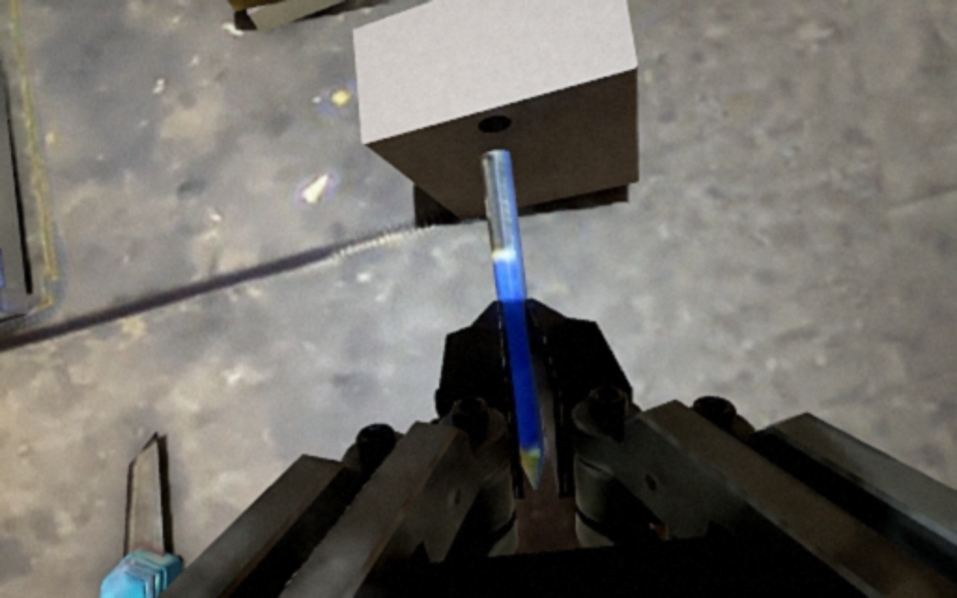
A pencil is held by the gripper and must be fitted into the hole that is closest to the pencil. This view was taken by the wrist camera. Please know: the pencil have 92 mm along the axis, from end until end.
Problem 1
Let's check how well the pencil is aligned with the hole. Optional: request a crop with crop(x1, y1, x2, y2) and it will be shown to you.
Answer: crop(420, 80, 610, 270)
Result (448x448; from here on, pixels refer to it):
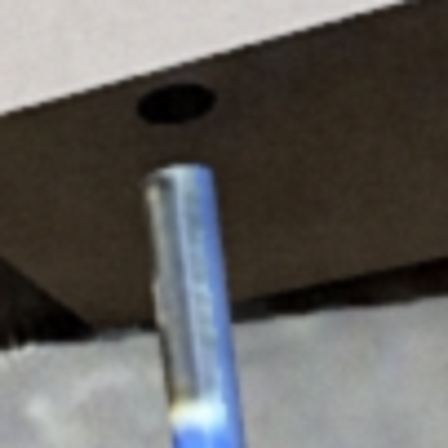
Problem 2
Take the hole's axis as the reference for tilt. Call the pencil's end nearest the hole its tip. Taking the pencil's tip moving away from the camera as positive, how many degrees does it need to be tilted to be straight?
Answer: 9°
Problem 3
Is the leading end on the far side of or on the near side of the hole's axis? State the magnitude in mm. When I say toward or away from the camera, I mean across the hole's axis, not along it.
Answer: 4 mm to the far side
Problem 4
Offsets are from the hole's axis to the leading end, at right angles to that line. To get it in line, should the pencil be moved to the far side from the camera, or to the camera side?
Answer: To the camera side, 4 mm.
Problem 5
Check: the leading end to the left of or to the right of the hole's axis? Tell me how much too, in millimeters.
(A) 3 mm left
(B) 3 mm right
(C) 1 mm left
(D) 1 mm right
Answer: C
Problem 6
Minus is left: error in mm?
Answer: -1 mm
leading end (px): (176, 177)
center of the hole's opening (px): (175, 104)
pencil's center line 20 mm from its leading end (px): (197, 350)
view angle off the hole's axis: 62 deg
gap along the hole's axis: 7 mm
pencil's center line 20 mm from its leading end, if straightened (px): (197, 344)
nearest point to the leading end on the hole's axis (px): (182, 162)
